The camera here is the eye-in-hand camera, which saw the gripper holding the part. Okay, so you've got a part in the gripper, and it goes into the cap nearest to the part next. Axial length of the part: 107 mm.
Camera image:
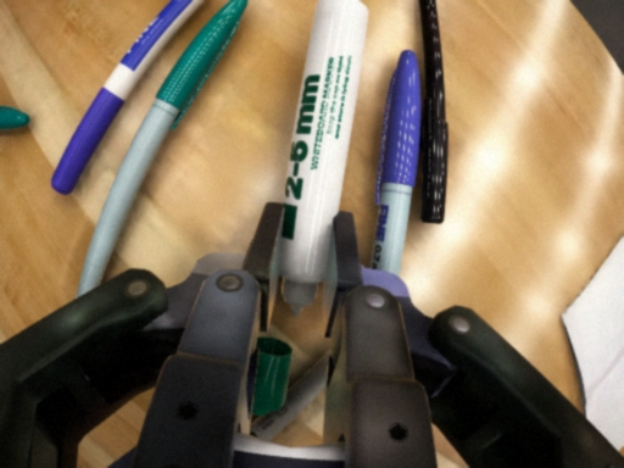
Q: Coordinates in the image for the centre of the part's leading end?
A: (295, 316)
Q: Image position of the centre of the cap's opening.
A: (271, 346)
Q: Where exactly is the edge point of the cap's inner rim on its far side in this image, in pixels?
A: (273, 338)
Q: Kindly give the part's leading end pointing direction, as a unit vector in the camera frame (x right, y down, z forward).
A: [-0.15, 0.97, 0.19]
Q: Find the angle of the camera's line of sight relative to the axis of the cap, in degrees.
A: 65
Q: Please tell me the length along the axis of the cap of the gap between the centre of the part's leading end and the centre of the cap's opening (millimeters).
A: 11.9
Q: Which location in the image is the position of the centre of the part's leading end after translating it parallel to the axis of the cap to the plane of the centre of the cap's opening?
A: (288, 346)
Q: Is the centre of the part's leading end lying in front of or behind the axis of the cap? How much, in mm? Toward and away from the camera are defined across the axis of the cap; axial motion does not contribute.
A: 3.3 mm behind
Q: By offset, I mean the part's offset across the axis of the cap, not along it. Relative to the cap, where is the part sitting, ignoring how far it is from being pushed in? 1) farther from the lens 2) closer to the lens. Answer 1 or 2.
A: 1
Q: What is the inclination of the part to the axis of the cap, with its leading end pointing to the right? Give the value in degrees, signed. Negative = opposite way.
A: 5
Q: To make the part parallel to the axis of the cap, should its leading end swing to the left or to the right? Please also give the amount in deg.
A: 5° left
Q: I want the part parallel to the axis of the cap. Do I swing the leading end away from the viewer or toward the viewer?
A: toward
